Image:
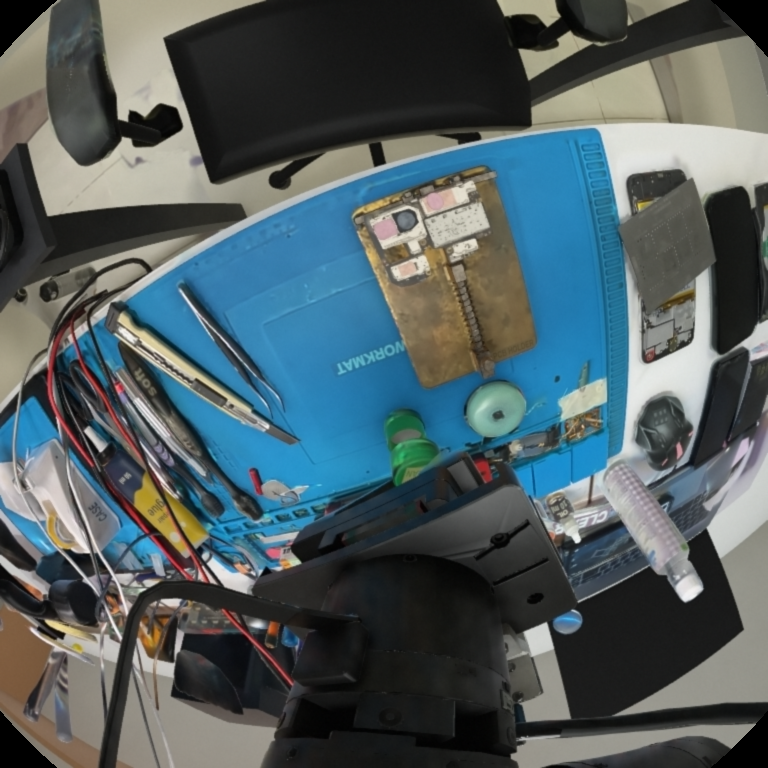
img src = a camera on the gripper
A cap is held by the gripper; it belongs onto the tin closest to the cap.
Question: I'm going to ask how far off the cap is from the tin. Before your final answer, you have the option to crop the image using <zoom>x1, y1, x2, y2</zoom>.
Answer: <zoom>350, 370, 460, 480</zoom>
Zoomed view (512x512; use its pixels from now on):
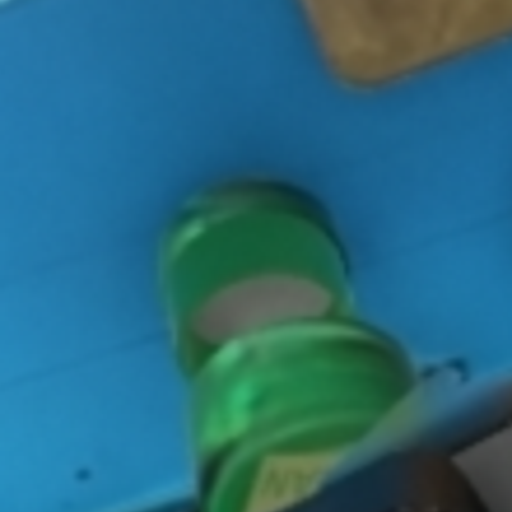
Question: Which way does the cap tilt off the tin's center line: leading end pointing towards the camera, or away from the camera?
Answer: Towards
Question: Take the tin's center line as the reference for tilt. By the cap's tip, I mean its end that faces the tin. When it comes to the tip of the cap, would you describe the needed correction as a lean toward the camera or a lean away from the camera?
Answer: Away
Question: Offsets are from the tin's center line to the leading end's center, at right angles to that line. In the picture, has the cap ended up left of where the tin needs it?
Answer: No
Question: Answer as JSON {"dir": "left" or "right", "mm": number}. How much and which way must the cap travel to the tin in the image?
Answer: {"dir": "left", "mm": 2.8}
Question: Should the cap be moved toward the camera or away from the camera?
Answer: away from the camera
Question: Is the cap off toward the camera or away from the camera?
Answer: toward the camera
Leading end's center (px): [303, 405]
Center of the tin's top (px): [267, 343]
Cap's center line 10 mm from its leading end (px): [316, 462]
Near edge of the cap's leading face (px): [285, 319]
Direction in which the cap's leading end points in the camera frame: [-0.09, -0.53, 0.84]
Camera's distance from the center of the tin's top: 22.8 cm
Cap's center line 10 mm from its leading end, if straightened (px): [315, 458]
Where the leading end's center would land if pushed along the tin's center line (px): [277, 291]
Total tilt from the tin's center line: 4°
